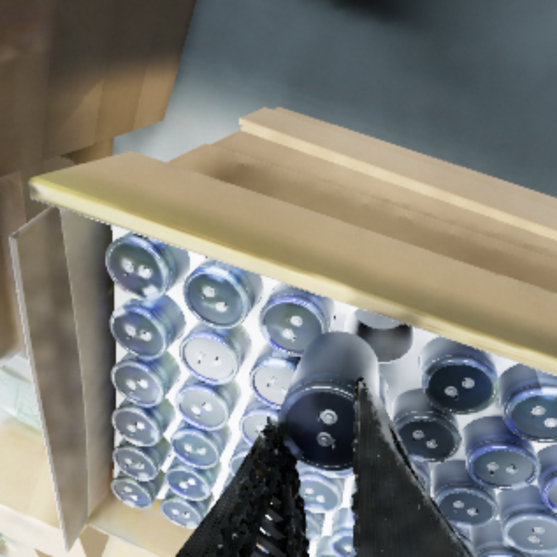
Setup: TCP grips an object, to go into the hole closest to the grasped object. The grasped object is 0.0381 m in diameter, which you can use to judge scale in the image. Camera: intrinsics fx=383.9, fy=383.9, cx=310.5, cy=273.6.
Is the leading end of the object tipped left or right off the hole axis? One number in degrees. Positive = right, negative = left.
-2

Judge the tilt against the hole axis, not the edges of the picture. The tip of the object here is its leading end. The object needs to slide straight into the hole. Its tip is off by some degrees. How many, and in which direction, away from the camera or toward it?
13 degrees, away from the camera.

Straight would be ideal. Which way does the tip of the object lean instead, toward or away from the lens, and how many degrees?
Away from the lens, 13°

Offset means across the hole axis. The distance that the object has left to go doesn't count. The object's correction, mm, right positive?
17.5 mm

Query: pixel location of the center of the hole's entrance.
[378, 335]

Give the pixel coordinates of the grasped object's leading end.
[339, 365]

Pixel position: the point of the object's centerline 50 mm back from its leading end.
[326, 430]

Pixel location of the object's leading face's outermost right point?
[377, 372]

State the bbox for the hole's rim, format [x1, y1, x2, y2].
[343, 305, 414, 362]

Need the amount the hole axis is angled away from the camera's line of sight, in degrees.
36°

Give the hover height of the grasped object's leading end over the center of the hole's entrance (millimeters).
31.4 mm

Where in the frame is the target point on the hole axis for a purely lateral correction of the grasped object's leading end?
[374, 373]

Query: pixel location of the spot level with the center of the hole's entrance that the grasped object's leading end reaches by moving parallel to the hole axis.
[347, 329]

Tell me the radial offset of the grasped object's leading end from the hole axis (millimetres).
17.5 mm
